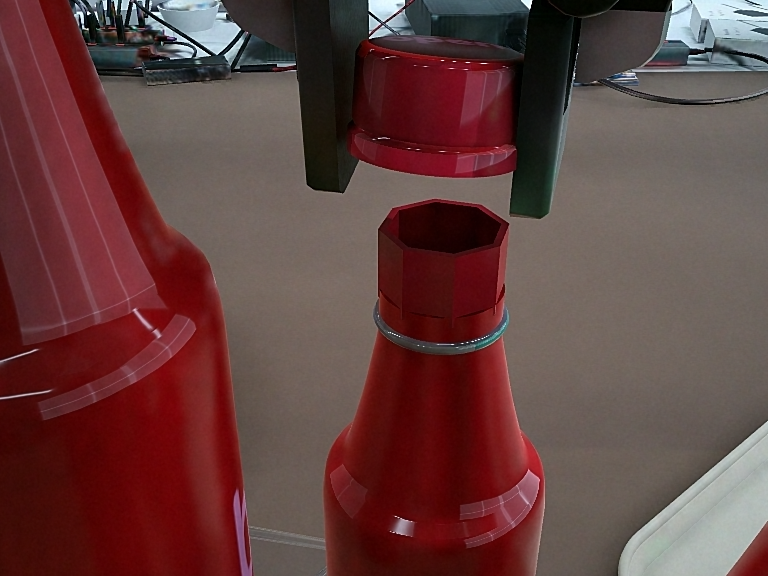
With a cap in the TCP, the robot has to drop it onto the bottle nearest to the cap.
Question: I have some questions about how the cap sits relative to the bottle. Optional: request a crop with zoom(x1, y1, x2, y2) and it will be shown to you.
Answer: zoom(230, 0, 650, 420)
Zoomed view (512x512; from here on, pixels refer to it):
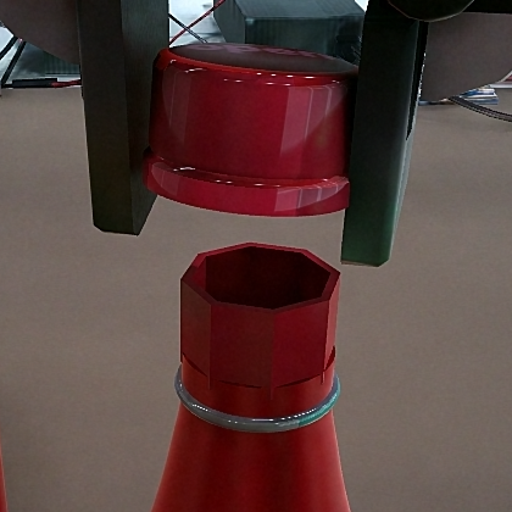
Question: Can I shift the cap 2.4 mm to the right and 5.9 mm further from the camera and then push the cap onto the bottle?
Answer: No. Swing the cap's back end 4° to the left and 8° nearer to the camera, pivoting on its lower end. Then make that move, and slide it straight on.
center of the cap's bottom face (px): (247, 186)
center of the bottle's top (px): (261, 275)
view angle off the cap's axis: 76°
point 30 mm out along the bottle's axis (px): (269, 76)
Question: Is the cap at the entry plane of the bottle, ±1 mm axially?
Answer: no
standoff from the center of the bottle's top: 16.4 mm
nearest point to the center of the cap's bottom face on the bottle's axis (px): (265, 172)
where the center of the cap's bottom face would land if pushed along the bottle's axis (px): (244, 293)
